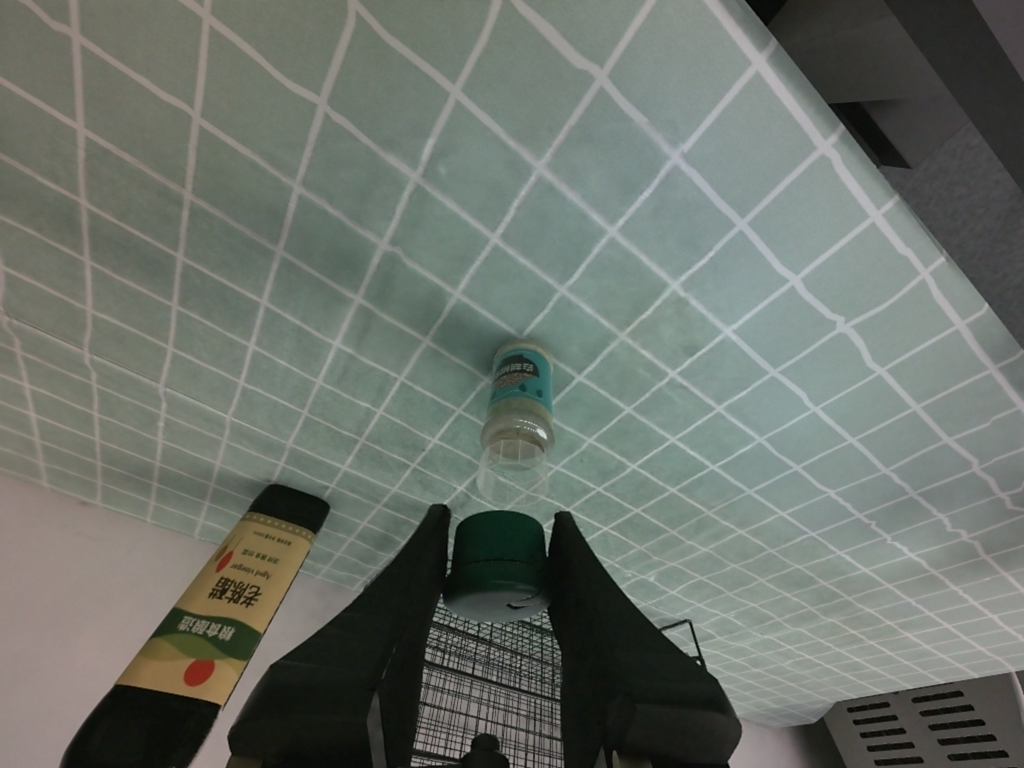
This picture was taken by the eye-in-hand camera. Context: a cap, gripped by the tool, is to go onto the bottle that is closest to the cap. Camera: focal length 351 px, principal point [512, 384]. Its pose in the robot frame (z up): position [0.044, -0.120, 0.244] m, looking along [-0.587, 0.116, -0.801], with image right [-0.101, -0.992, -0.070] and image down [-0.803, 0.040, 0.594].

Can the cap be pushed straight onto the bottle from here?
Not yet. Swing the cap's back end 5 degrees left and 4 degrees towards the camera, pivoting on its leading end. Shift the cap 3 mm right and 3 mm away from the camera. Then push it straight on.

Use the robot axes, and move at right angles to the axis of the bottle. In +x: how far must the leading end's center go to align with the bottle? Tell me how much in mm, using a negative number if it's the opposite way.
-3

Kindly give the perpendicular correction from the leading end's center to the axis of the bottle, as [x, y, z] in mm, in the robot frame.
[-3.4, -2.8, 0.0]

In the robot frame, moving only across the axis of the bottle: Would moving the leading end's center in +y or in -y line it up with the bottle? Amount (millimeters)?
-y, 3 mm

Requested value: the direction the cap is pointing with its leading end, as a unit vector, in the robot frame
[0.07, 0.07, -0.99]

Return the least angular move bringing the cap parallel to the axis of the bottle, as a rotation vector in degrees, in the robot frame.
[-4, 4, 0]

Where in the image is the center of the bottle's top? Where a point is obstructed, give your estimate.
[512, 486]

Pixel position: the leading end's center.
[500, 533]

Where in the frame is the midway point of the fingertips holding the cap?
[499, 531]

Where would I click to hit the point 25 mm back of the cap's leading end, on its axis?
[498, 608]

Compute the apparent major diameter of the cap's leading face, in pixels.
89 px

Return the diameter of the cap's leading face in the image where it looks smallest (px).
43 px

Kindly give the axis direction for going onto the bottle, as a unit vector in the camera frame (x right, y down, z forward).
[0.07, -0.59, 0.80]

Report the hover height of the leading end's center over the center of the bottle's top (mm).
24 mm

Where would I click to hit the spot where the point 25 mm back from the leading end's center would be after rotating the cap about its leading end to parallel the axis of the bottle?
[492, 606]

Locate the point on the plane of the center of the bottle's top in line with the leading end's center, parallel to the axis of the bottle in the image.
[505, 481]

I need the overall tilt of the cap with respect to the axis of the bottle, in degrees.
6 degrees
